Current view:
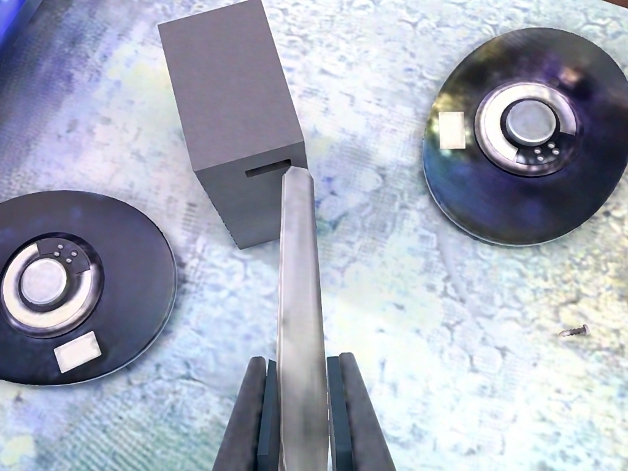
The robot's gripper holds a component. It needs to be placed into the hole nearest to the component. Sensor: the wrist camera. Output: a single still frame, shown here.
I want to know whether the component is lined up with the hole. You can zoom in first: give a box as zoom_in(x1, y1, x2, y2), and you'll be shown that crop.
zoom_in(160, 70, 400, 310)
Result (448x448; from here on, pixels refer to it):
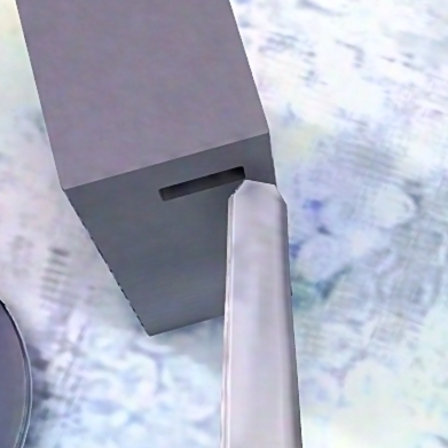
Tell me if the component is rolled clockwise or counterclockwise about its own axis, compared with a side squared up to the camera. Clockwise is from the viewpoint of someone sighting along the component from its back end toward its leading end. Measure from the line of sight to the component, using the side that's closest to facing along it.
Clockwise
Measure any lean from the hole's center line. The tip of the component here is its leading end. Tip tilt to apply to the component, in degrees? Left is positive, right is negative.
+14°
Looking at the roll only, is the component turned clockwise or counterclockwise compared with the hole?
Clockwise
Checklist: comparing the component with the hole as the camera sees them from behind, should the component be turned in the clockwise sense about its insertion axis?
No
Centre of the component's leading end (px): (257, 184)
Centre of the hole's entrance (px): (202, 183)
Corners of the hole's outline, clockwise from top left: (157, 189), (243, 165), (245, 178), (162, 201)
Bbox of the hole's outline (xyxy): [157, 165, 245, 201]
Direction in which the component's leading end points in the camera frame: [-0.02, -0.95, 0.32]
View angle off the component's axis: 65°
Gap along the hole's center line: 2.6 mm
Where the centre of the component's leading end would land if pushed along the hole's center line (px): (253, 170)
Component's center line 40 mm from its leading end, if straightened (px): (329, 423)
